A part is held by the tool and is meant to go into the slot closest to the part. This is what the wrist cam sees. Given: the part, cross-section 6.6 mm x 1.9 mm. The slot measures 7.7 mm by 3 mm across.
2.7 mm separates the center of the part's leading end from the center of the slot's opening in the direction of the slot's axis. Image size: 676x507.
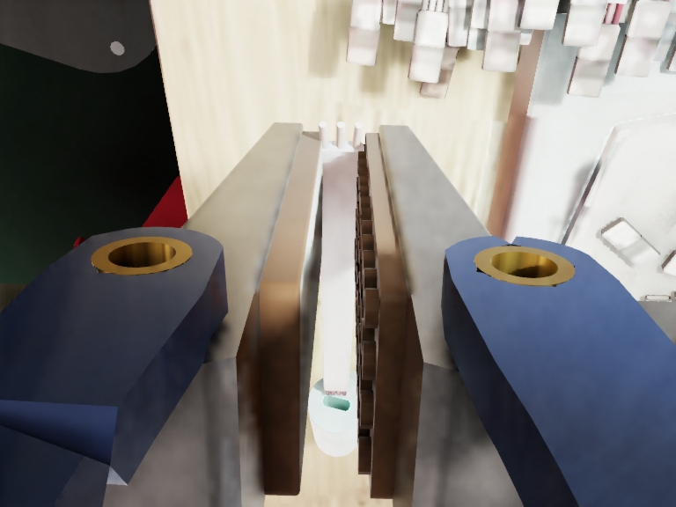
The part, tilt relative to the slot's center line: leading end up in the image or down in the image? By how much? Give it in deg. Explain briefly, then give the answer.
Leading end at [336, 393]
50 mm back along its center line: [337, 316]
If it were straight, that would be at [334, 343]
The difference has a component of 27.1 px up in the image
At about 4.62 px/mm, that's 27.1 / 4.62 = 5.9 mm
Its rear end leans asin(5.9 / 50) = 7° that way, so its leading end points down in the image
=> 7° down
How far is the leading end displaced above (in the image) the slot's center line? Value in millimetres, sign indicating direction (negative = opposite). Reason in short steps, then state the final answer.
Leading end at [336, 393], slot at [336, 403]
Gap along the axis ≈ 2.7 mm
Pushed straight in, it lands at [336, 395]
Its miss has a component of 7.7 px up in the image
Scale that way ≈ 3.64 px/mm
Offset = 7.7 / 3.64 = 2.1 mm
=> 2.1
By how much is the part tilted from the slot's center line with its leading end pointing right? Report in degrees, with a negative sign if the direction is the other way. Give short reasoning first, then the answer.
Leading end at [336, 393]
50 mm back along its center line: [337, 316]
If it were straight, that would be at [334, 343]
The difference has a component of 3.0 px right
At about 4.8 px/mm, that's 3.0 / 4.8 = 0.6 mm
Its rear end leans asin(0.6 / 50) = 1° that way, so its leading end points left
=> -1
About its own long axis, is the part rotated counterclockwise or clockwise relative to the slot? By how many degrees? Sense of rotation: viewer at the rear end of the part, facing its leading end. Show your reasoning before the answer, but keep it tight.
Across its leading end, its midline runs from [325, 393] to [346, 393]
Matched to the slot, that would run from [325, 390] to [346, 396]
So it's rolled about 13° counterclockwise
=> 13° counterclockwise
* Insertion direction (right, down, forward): [0.00, 0.39, 0.92]
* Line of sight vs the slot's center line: 11°
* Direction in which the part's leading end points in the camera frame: [-0.01, 0.50, 0.87]
